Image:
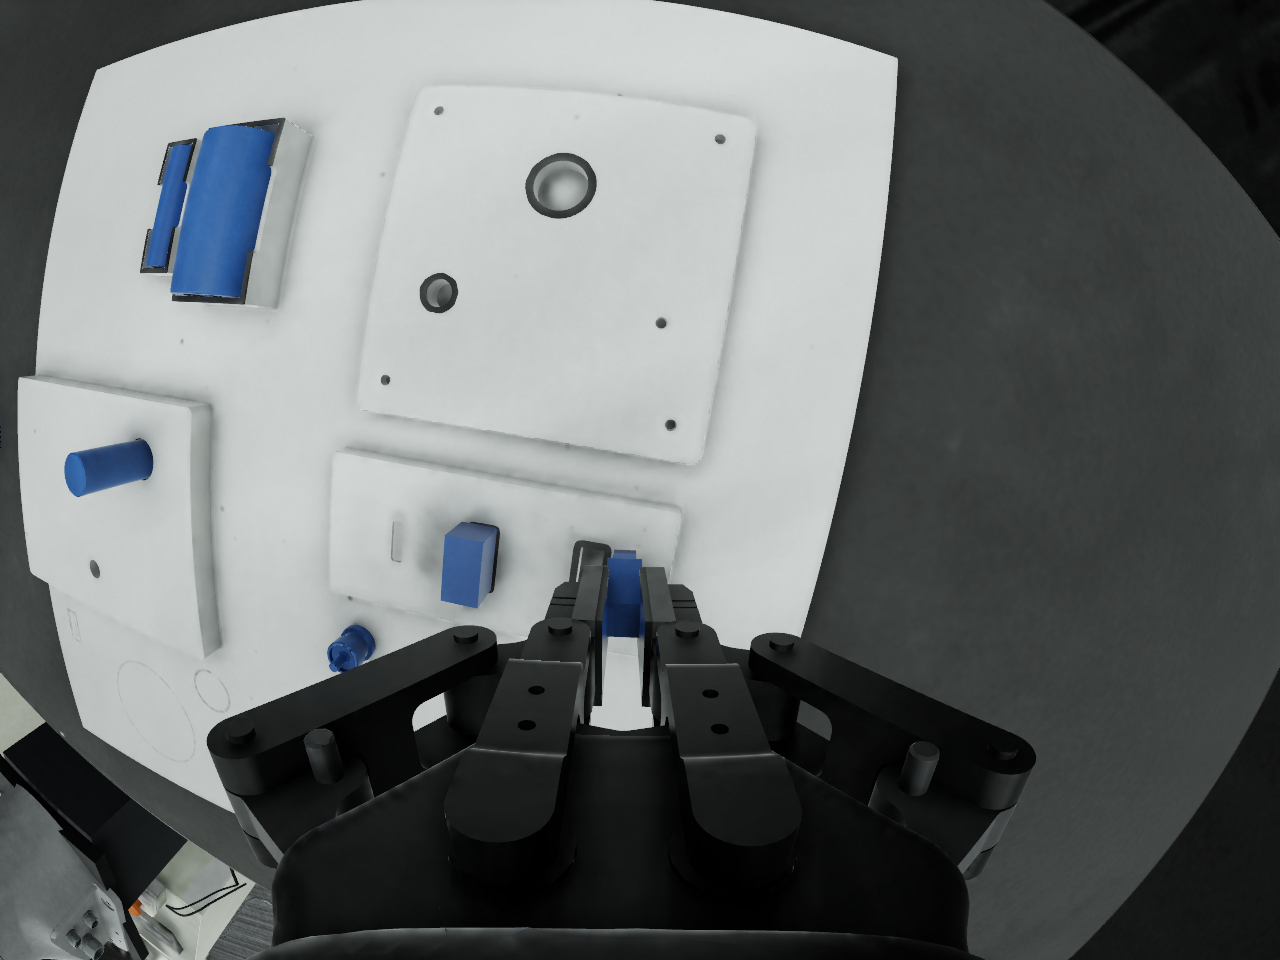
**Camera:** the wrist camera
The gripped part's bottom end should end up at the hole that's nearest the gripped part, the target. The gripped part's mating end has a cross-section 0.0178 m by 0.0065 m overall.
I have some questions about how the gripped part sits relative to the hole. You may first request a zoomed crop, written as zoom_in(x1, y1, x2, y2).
zoom_in(530, 470, 690, 630)
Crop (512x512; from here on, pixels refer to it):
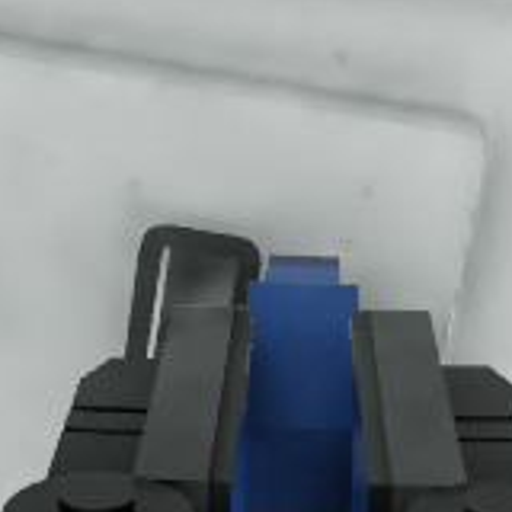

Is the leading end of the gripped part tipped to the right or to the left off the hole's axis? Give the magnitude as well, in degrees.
left, 2°

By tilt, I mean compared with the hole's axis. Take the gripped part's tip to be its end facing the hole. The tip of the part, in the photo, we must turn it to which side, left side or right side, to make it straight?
right

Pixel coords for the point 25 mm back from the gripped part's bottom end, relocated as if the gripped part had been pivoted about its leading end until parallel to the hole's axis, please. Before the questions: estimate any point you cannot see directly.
(288, 453)

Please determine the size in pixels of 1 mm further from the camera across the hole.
9.5

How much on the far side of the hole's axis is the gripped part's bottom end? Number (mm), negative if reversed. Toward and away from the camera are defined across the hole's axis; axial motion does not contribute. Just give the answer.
-6

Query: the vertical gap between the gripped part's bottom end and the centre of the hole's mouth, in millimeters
10 mm

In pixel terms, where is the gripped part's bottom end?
(300, 344)

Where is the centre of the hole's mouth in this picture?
(186, 345)

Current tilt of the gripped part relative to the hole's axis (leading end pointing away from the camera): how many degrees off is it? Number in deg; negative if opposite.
-4

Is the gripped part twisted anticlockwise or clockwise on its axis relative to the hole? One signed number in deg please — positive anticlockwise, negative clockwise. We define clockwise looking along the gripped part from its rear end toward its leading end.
7

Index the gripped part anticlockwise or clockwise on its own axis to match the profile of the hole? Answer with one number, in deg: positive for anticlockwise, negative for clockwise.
-7

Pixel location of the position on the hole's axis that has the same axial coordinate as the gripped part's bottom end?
(176, 381)

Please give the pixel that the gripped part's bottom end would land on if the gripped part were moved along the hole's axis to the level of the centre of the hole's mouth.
(304, 310)

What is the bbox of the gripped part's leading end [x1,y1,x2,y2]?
[262, 254, 339, 431]

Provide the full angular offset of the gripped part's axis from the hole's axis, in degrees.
5°
